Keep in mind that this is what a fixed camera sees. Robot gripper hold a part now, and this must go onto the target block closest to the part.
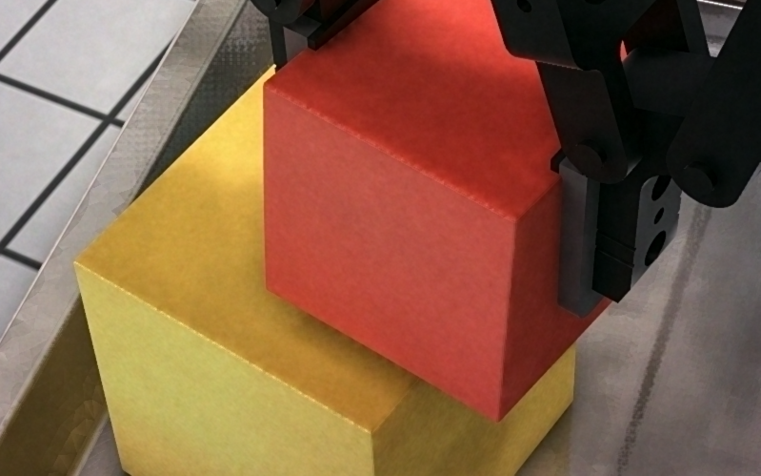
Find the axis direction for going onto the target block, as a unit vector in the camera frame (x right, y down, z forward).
[0.08, 0.67, 0.74]
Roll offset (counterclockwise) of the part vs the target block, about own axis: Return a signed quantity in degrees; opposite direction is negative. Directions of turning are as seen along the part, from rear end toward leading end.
-1
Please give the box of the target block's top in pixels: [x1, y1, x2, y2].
[69, 41, 587, 435]
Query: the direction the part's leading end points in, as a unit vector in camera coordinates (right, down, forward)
[0.01, 0.73, 0.68]
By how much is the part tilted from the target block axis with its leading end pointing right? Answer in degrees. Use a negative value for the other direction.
-4
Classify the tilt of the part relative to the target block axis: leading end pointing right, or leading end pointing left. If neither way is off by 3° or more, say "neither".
left
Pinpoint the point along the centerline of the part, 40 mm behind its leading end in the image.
[471, 104]
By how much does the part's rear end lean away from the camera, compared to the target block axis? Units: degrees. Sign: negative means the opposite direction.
5
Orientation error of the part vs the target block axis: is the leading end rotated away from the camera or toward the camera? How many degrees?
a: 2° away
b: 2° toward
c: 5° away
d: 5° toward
d
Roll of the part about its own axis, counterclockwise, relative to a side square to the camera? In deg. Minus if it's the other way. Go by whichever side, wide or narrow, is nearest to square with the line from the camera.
-32
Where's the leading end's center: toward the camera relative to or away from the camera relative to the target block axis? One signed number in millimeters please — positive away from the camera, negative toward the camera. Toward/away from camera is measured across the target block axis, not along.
-18
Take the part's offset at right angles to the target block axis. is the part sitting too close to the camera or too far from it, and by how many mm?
too close to the camera, 18 mm
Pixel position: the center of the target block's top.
[329, 221]
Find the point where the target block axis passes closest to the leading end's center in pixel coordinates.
[328, 206]
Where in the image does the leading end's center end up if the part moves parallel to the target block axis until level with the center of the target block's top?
[459, 289]
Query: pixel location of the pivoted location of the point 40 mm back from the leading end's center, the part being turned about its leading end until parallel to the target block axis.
[456, 120]
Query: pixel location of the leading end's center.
[458, 274]
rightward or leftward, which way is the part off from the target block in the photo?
rightward
